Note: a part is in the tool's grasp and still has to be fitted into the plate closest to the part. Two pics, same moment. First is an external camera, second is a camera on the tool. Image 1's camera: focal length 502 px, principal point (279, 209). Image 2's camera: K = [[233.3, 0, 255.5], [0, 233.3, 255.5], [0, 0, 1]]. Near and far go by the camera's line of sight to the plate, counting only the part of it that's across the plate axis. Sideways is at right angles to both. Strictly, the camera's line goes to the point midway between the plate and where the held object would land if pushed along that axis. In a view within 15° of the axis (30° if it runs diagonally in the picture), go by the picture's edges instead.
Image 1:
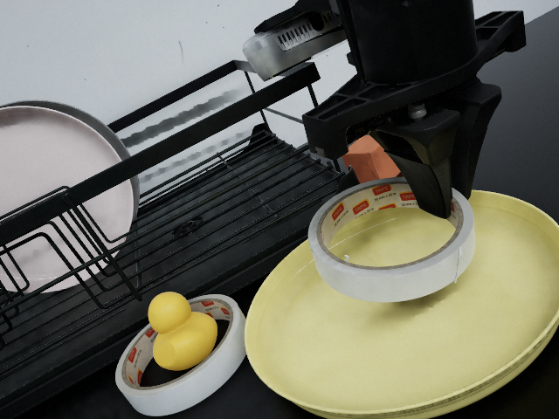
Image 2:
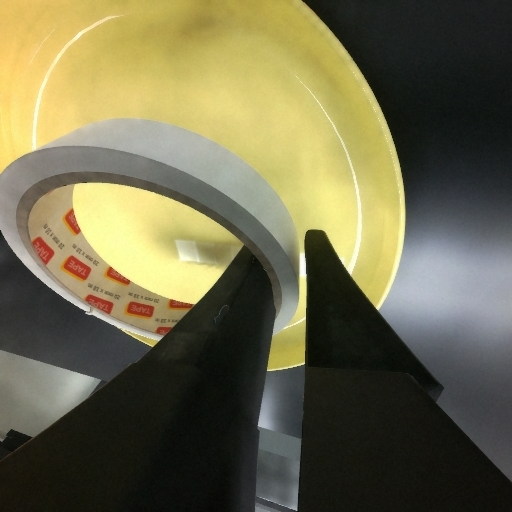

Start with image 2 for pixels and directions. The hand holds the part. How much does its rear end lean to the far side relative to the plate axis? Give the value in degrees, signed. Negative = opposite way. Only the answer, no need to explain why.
3
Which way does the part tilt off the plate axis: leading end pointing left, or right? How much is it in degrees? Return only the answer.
12° left
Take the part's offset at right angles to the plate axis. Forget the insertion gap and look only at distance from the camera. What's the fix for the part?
Move it away from the camera.
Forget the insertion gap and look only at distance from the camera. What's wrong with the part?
Too close to the camera.
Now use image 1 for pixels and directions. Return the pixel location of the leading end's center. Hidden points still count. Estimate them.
(392, 246)
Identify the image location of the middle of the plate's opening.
(389, 276)
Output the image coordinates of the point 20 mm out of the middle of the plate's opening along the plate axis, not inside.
(377, 248)
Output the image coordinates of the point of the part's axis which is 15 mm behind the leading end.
(388, 226)
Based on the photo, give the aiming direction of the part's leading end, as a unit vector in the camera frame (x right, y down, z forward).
[0.25, 0.80, 0.54]
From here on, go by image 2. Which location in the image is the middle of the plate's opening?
(172, 254)
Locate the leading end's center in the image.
(179, 252)
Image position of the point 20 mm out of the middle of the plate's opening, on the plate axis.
(145, 282)
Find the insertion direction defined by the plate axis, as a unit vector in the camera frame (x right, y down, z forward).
[0.25, -0.56, 0.79]
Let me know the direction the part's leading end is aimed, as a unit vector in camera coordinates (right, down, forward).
[0.14, -0.71, 0.69]
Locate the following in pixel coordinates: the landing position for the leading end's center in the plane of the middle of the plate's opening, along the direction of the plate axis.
(191, 239)
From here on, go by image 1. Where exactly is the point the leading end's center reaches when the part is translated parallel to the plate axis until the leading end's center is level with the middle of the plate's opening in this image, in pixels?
(398, 260)
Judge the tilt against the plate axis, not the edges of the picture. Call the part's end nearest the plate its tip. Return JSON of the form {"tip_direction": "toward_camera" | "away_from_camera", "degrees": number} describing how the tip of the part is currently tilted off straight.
{"tip_direction": "away_from_camera", "degrees": 8}
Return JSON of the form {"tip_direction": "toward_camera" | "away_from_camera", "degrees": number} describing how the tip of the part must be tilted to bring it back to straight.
{"tip_direction": "toward_camera", "degrees": 8}
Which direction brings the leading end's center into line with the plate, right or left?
left
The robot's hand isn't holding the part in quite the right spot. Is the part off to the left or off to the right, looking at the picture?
It's off to the right.
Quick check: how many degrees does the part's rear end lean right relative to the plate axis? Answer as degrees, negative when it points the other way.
9
